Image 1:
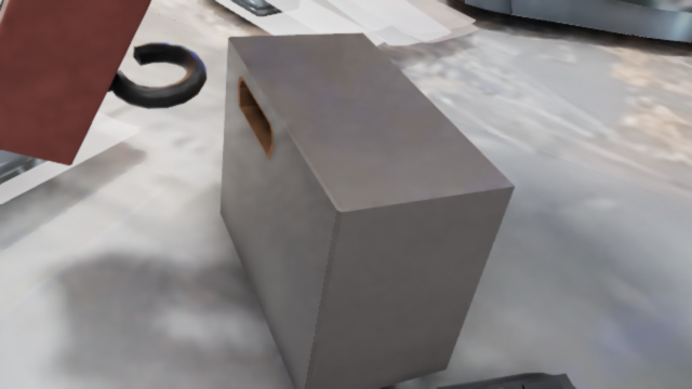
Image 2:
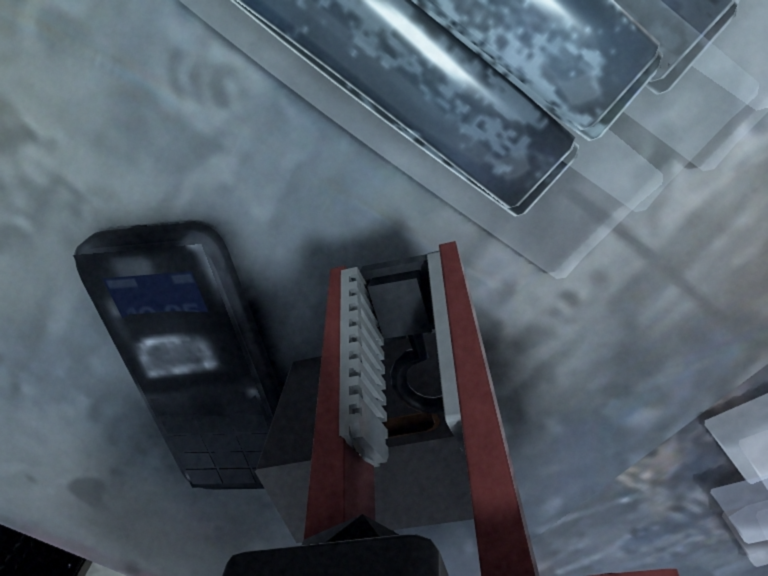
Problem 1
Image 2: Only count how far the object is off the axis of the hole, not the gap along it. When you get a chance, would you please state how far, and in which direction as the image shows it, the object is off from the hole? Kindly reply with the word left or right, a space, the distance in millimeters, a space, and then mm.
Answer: right 11.9 mm

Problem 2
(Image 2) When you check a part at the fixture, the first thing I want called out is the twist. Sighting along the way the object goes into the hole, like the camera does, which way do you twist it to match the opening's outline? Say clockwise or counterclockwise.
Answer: counterclockwise

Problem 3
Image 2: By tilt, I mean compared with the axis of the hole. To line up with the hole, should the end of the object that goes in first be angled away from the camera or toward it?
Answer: away

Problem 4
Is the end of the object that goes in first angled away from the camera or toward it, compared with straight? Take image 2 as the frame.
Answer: toward

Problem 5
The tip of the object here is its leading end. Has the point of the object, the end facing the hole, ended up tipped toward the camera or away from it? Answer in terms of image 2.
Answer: Toward the camera

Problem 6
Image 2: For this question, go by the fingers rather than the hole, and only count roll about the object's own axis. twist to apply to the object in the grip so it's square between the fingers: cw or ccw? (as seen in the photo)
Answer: ccw

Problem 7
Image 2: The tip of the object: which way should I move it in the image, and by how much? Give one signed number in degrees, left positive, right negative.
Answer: -2°

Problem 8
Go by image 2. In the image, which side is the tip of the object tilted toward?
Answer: Left

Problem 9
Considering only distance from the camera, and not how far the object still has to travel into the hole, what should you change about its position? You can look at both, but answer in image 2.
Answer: Move it farther from the camera
